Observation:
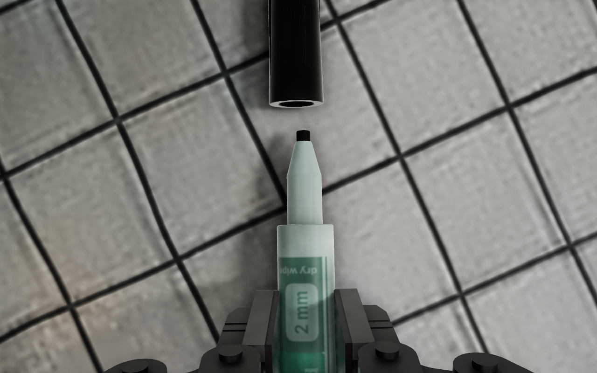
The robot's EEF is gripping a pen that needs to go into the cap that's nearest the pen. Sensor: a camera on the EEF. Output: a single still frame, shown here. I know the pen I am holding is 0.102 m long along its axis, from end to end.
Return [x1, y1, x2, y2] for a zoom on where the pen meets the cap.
[210, 50, 390, 230]
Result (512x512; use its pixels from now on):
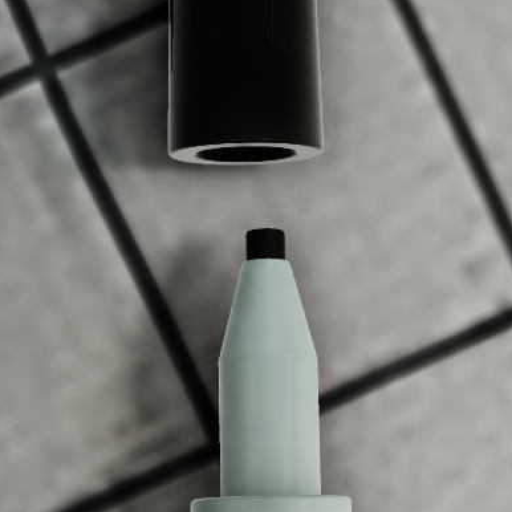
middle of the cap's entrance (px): (245, 154)
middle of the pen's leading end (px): (265, 232)
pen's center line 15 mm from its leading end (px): (268, 378)
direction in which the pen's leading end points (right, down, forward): [-0.02, -0.99, 0.11]
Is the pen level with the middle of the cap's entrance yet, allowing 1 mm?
no
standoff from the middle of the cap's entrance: 8.0 mm
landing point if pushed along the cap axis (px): (263, 154)
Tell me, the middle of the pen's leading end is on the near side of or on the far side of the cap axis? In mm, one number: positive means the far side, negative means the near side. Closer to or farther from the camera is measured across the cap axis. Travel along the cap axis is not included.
0.1
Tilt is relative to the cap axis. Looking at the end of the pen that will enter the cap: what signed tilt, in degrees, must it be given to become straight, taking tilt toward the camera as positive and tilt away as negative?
7°
